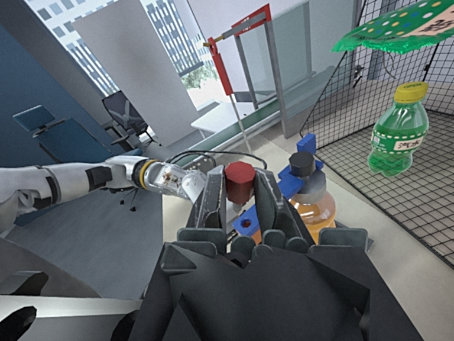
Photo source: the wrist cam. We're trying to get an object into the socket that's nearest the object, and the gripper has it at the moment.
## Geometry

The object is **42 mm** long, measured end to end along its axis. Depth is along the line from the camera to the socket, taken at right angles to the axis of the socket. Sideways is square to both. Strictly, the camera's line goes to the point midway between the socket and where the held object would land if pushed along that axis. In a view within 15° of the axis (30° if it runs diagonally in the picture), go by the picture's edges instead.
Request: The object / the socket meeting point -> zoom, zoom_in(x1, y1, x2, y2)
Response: zoom_in(180, 160, 280, 260)
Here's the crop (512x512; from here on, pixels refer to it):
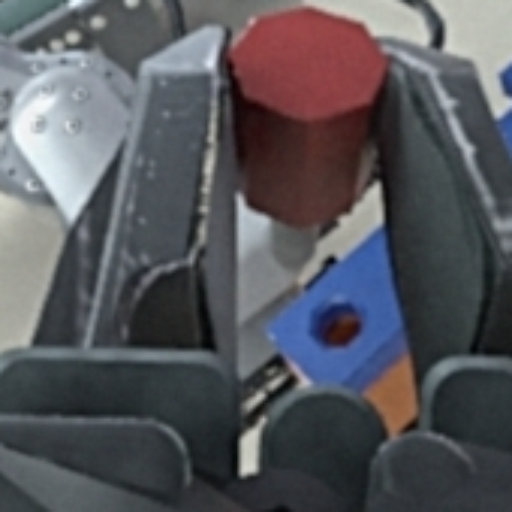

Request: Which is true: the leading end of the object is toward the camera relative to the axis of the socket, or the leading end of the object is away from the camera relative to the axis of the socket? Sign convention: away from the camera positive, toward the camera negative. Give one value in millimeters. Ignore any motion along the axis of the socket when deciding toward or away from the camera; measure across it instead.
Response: -3.4

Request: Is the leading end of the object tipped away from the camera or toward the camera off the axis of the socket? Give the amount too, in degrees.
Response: 12 degrees away

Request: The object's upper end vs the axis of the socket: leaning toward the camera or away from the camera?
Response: toward

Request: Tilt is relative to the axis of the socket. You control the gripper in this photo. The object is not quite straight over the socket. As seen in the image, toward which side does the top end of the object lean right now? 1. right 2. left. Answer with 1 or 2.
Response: 1

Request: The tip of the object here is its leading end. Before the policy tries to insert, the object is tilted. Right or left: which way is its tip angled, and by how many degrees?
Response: Left, 19 degrees
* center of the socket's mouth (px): x=337, y=321
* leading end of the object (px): x=291, y=260
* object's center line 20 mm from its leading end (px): x=298, y=178
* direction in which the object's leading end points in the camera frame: [0.00, 0.71, 0.70]
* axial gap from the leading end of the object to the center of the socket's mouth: 24.4 mm
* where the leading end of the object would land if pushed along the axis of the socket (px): x=340, y=341
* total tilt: 22 degrees
